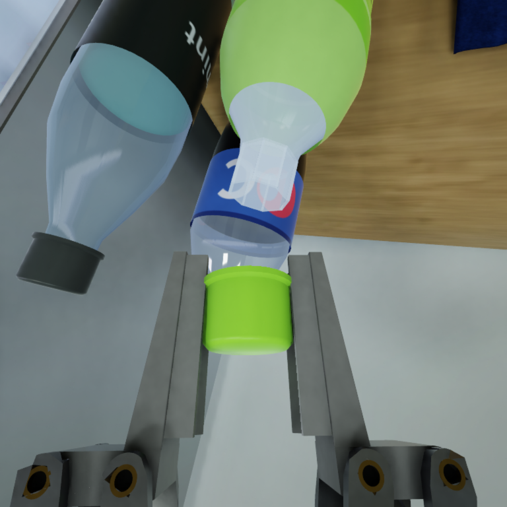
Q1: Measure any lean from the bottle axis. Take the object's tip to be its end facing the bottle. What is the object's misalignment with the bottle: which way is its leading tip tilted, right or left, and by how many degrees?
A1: Left, 12.7 degrees

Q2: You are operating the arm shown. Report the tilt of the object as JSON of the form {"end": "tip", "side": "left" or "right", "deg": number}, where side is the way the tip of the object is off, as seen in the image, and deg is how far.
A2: {"end": "tip", "side": "left", "deg": 12.7}

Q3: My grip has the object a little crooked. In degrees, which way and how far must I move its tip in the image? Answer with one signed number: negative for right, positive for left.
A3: -12.7°

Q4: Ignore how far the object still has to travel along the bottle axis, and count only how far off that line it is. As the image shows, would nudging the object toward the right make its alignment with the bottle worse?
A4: Yes

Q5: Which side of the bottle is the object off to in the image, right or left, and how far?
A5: Right, 4.4 mm

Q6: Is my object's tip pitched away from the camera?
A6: Yes.

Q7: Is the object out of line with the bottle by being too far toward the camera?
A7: Yes

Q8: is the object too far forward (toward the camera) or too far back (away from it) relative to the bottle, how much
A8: too far forward, 5.0 mm

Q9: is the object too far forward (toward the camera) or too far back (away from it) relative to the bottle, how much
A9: too far forward, 5.0 mm
